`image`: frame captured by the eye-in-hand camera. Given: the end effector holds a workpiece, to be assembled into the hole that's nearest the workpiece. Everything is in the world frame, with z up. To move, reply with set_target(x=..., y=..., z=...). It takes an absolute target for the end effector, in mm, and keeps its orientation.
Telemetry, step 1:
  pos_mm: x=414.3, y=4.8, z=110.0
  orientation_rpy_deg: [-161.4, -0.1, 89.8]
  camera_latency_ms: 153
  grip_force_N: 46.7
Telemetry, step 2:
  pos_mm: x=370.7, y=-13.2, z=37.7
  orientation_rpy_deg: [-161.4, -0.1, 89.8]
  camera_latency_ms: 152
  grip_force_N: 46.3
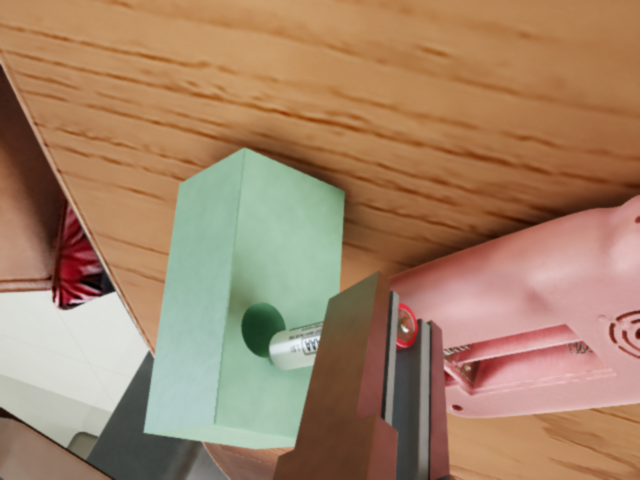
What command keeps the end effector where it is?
set_target(x=370.7, y=-13.2, z=37.7)
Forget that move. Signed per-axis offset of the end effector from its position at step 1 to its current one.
x=-43.6, y=-18.0, z=-72.3
